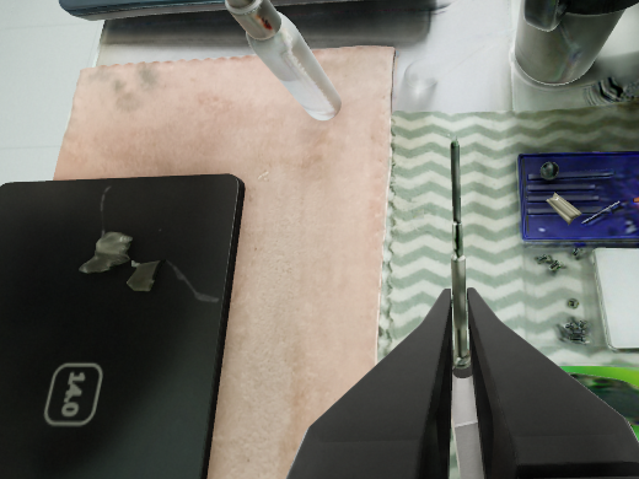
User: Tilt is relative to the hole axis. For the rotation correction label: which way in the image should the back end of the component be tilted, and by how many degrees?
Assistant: Left, 4°
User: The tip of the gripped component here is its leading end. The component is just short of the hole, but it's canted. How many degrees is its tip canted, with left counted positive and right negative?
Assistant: +4°
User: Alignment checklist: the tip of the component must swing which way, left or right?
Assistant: right
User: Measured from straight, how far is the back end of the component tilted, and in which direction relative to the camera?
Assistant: 18°, toward the camera
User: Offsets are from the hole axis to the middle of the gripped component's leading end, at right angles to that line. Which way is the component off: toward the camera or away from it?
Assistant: Toward the camera, 4.1 mm.
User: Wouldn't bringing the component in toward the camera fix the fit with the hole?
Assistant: No
